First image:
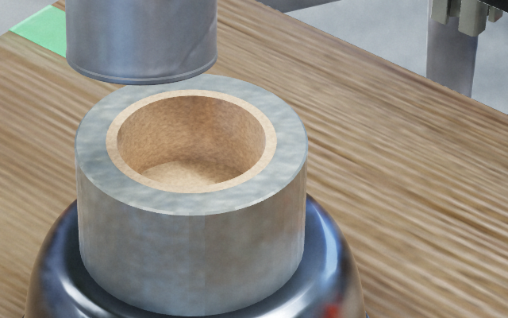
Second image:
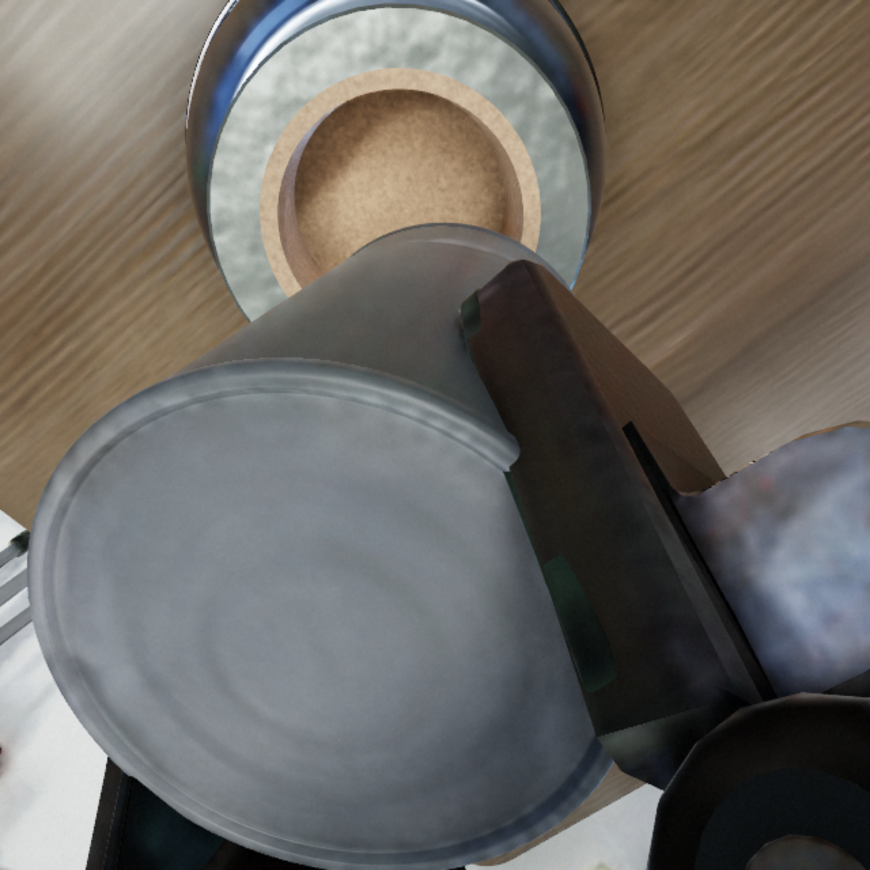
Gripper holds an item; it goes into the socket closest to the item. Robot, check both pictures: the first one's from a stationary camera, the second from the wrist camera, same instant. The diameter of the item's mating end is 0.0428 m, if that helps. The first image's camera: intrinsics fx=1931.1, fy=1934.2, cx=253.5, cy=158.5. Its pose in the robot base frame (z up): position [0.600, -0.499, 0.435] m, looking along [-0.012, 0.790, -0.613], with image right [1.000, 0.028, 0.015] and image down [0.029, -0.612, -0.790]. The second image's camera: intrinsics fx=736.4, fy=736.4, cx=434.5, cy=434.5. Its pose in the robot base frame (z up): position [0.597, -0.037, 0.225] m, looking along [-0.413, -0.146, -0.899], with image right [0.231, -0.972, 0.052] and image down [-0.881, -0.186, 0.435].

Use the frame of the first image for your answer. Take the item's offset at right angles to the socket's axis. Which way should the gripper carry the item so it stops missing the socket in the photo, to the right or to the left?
It should carry it to the right.
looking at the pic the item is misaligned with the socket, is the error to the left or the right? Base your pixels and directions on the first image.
to the left
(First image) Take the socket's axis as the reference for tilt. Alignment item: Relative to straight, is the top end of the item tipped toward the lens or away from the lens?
The top end is tipped 12° away from the lens.
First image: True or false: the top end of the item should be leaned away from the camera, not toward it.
False
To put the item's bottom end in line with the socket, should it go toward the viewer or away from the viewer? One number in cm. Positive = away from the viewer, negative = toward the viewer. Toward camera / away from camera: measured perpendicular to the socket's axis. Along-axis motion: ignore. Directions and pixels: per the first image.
0.8
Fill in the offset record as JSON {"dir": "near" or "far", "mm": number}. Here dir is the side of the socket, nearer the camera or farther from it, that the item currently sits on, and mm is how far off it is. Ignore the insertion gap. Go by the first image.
{"dir": "near", "mm": 8}
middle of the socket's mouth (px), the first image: (191, 139)
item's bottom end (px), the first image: (141, 56)
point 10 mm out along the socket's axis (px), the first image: (191, 112)
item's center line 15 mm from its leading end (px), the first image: (141, 6)
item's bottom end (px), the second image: (446, 371)
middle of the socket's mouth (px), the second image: (401, 224)
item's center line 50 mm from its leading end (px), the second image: (362, 556)
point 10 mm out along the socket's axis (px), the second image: (402, 234)
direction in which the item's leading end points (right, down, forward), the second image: [0.16, -0.39, 0.91]
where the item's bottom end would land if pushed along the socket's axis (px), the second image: (434, 304)
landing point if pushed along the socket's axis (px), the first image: (144, 157)
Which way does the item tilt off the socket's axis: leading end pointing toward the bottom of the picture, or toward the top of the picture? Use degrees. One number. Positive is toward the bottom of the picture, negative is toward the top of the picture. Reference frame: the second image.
2
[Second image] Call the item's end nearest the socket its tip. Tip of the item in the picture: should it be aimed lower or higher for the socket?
higher
